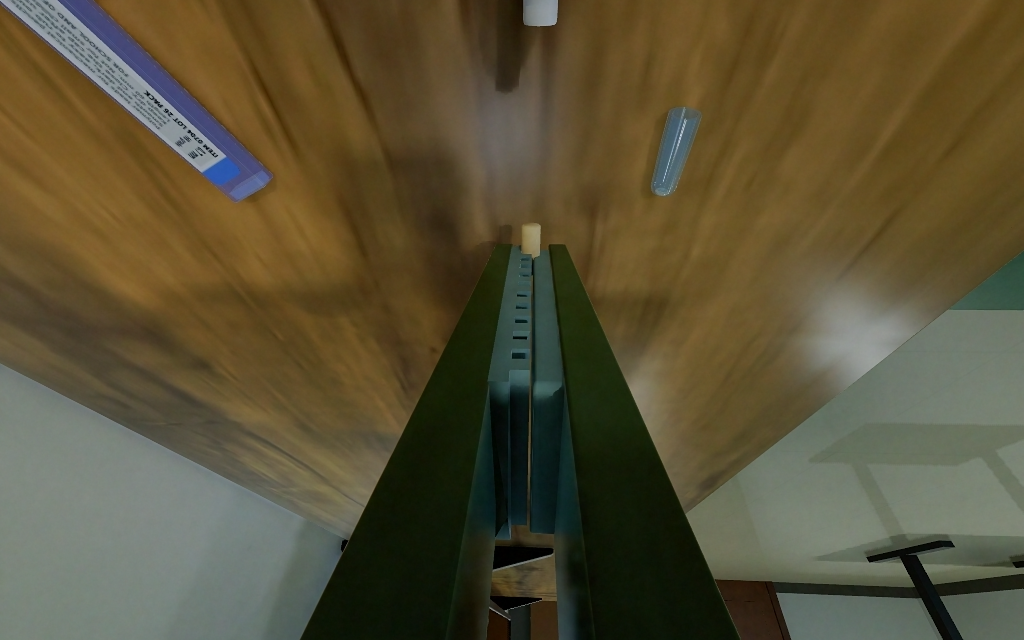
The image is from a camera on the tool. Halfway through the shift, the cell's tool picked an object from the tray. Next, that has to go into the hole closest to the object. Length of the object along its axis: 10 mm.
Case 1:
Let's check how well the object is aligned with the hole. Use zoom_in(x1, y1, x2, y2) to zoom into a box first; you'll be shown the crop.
zoom_in(340, 0, 700, 360)
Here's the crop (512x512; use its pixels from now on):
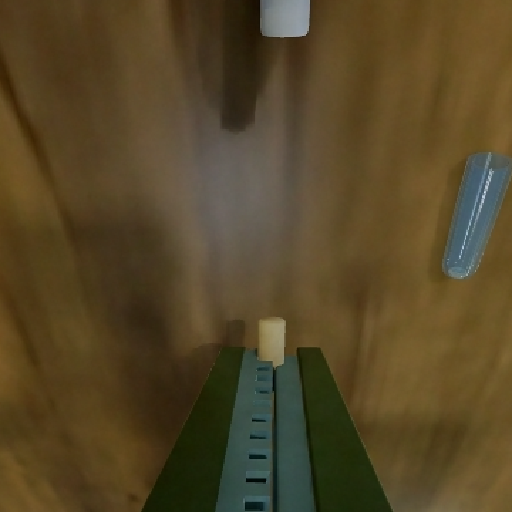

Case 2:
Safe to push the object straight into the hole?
Not yet. Swing the object's tail end 18 deg away from the viewer, pivoting on its leading end. Shift the object 0.8 mm to the right and 0.8 mm toward the viewer. Then slide it straight in.
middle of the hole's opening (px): [284, 33]
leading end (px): [271, 319]
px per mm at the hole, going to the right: 11.1
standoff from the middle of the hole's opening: 29.7 mm
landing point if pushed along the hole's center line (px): [275, 32]
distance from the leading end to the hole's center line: 1.2 mm
